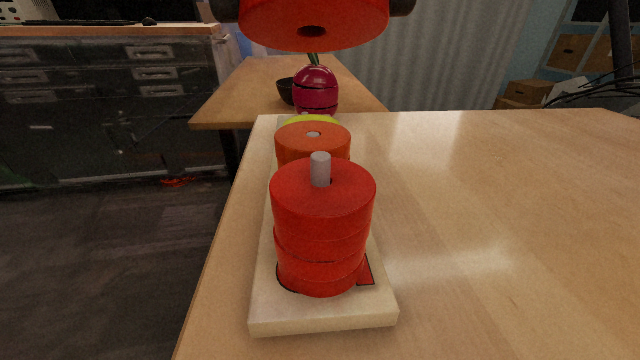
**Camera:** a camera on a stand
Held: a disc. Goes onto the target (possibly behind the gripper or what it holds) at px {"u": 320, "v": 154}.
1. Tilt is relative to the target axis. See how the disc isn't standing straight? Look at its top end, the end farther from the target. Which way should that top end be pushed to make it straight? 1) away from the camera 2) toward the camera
2

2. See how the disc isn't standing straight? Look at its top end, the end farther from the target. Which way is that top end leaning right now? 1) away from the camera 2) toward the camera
1

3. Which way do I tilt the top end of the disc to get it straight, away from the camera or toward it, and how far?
Toward the camera, 22 degrees

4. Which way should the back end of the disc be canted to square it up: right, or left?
It should be canted right.

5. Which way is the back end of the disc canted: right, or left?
It's canted left.

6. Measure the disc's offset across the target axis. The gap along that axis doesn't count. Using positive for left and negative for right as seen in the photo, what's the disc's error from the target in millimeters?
+2.0 mm

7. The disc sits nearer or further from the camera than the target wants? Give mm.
Further, 1.8 mm.
